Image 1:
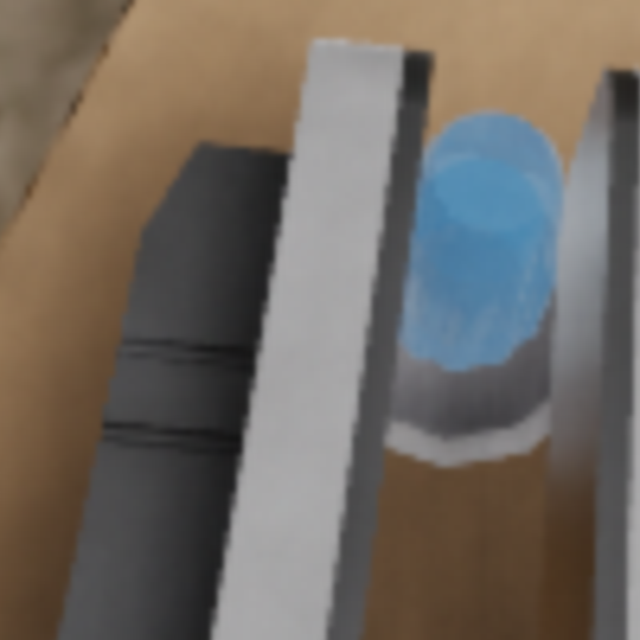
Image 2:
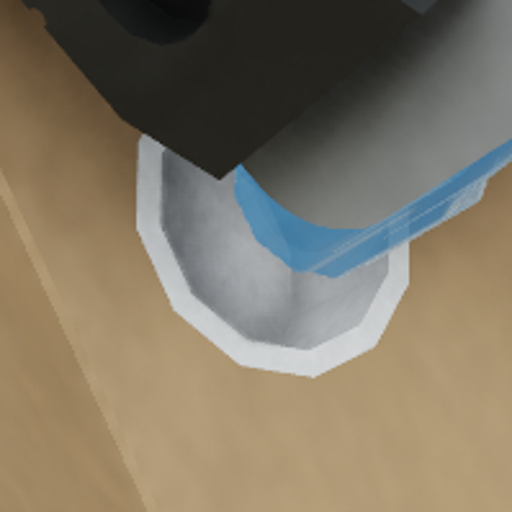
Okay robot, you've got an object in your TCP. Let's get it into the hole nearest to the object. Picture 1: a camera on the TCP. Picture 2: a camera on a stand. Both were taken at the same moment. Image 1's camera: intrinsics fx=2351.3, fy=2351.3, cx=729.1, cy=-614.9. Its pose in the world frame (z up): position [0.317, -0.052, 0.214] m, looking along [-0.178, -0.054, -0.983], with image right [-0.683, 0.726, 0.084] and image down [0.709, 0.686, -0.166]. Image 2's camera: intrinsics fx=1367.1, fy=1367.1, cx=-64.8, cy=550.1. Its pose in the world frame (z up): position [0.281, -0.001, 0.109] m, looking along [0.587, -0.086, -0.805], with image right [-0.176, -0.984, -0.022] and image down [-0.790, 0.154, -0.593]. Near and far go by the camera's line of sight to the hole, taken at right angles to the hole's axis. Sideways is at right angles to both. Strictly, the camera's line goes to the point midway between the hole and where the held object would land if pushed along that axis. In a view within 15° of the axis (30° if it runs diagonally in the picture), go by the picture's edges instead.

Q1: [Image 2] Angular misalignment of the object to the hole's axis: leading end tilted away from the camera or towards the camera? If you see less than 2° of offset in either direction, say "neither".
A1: neither
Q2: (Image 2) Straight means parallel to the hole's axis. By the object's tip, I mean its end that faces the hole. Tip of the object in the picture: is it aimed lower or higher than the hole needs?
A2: lower
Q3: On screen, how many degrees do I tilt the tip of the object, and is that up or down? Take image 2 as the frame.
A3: 4°, up
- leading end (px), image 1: [462, 283]
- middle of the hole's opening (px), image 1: [457, 302]
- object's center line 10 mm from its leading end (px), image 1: [480, 220]
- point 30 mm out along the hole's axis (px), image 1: [523, 67]
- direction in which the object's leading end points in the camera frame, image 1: [-0.19, 0.66, 0.73]
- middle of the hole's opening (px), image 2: [278, 214]
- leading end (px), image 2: [309, 191]
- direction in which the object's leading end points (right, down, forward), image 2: [-0.34, 0.17, 0.93]
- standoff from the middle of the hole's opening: 3.3 mm
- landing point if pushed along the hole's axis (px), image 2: [277, 210]
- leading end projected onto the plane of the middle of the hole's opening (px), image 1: [456, 306]
